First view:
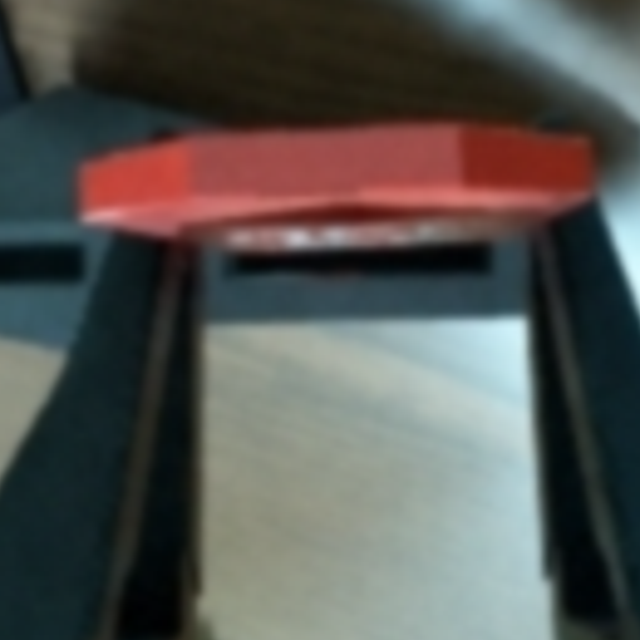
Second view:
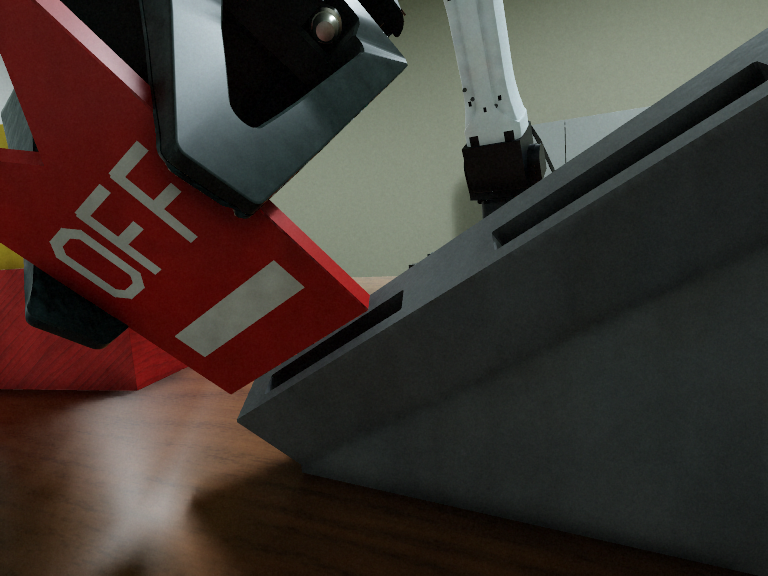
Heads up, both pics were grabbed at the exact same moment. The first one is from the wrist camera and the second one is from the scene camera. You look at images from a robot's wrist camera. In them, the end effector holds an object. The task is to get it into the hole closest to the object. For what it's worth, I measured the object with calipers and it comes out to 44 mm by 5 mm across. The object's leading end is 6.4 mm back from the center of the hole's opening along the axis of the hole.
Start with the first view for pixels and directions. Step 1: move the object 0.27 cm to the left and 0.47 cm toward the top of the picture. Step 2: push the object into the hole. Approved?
No. That move goes the wrong way. Tilt the object's tail end 3° to the right and 3° toward the bottom of the picture, pivoting on its leading end. Move the object 0.27 cm to the left and 0.47 cm toward the bottom of the picture. Then push it straight in.
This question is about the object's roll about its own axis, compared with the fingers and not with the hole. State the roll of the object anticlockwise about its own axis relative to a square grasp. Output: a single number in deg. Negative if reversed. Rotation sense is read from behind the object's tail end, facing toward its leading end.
1
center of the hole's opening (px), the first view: x=358, y=257
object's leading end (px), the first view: x=374, y=229
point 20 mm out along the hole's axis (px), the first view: x=356, y=261
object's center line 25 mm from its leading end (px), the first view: x=367, y=220
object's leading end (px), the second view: x=295, y=348
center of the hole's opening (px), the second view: x=328, y=346
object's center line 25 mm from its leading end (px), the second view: x=204, y=277
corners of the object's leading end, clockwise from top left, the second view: x=237, y=379, x=370, y=294, x=369, y=310, x=230, y=395
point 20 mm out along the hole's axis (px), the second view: x=263, y=291
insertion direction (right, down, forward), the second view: [0.67, 0.64, 0.38]
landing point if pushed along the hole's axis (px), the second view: x=316, y=365
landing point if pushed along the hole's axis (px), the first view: x=374, y=229
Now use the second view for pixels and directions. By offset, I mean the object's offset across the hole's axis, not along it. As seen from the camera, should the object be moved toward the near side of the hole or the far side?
far
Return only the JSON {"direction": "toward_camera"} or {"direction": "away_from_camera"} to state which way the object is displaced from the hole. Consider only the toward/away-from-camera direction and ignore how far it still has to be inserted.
{"direction": "toward_camera"}
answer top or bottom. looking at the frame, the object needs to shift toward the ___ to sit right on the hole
top
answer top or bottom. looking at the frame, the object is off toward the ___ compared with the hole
bottom
